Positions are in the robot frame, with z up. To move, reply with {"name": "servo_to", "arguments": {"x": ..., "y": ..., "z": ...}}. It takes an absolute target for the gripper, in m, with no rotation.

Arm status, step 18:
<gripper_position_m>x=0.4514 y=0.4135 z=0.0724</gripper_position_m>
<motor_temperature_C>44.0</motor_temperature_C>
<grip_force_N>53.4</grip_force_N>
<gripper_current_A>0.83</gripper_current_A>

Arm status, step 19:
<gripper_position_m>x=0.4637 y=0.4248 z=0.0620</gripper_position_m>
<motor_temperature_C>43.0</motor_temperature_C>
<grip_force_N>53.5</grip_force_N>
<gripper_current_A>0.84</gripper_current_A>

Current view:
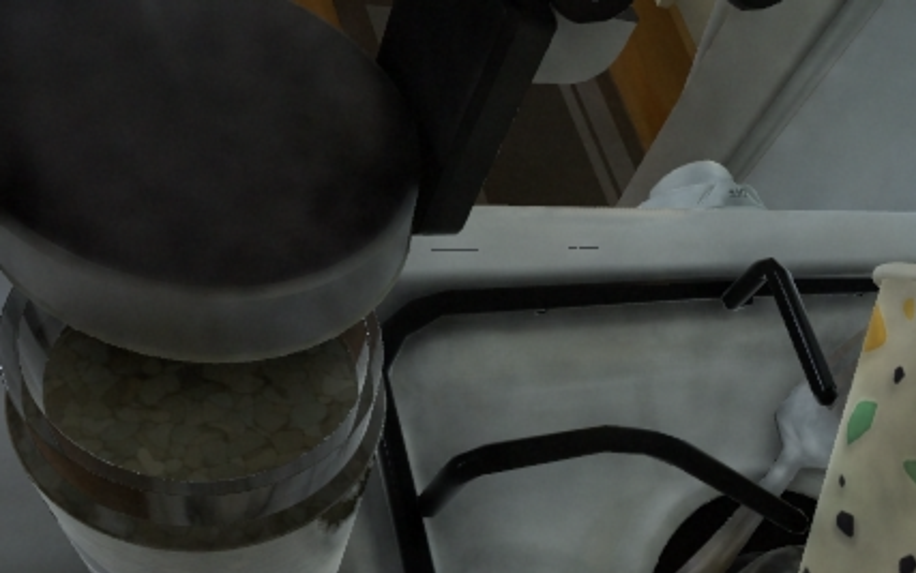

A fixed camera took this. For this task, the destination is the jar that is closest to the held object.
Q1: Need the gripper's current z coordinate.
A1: 0.0620

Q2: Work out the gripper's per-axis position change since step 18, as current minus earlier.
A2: x=0.0123 y=0.0113 z=-0.0104

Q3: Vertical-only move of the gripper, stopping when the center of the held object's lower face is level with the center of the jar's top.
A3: {"name": "servo_to", "arguments": {"x": 0.4637, "y": 0.4248, "z": 0.0582}}
